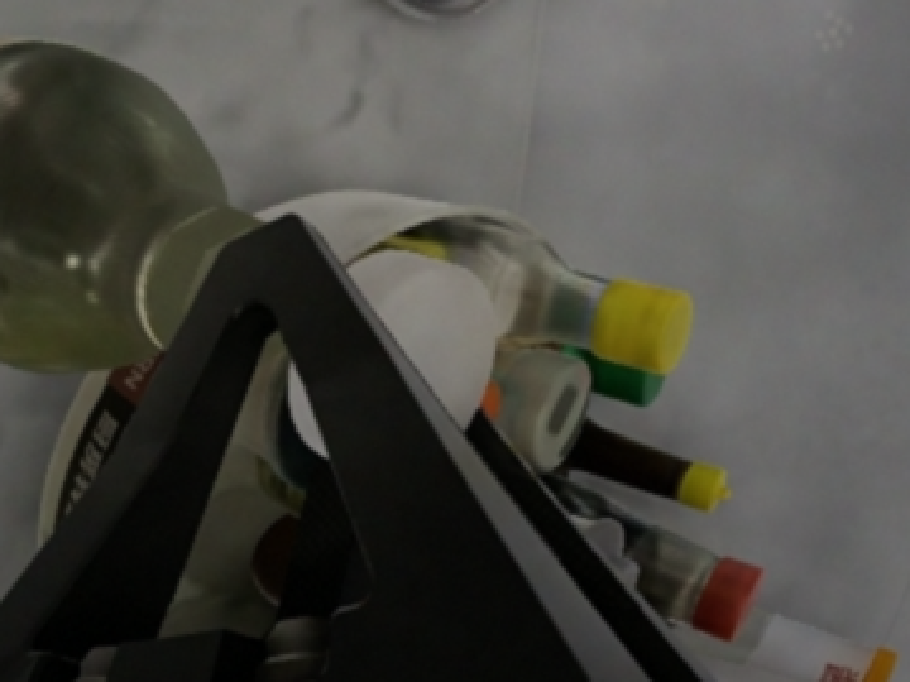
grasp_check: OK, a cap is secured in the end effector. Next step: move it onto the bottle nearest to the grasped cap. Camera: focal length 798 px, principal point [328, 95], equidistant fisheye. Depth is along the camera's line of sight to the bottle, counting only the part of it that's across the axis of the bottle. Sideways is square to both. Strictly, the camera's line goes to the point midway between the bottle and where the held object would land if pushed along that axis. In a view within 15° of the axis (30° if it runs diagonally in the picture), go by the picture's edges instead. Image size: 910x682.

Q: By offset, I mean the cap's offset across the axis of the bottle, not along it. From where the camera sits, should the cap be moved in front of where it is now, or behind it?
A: in front
